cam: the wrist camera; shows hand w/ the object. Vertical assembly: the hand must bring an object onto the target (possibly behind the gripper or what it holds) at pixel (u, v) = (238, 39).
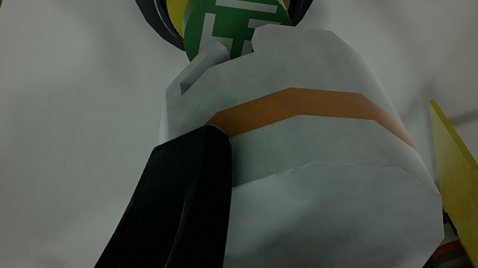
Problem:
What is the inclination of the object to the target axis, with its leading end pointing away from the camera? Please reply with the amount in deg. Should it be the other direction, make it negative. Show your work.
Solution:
If it were straight, the object would be seen about 40° from end-on
It's seen about 43° from end-on
Its tail end leans 43 - 40 = 3° farther from the camera, so its leading end points closer to the camera
Answer: -3
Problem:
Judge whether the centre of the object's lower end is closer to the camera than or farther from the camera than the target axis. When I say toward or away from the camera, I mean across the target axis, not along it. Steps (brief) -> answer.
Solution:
Leading end at [269, 119], target at [238, 39]
Gap along the axis ≈ 22.5 mm
Pushed straight on, it lands at [257, 76]
Its miss has a component of 39.9 px farther from the camera
Scale that way ≈ 2.73 px/mm
Offset = 39.9 / 2.73 = 14.6 mm
Answer: farther
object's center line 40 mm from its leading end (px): [300, 230]
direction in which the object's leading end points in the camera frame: [-0.15, -0.70, 0.70]
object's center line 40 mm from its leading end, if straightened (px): [298, 225]
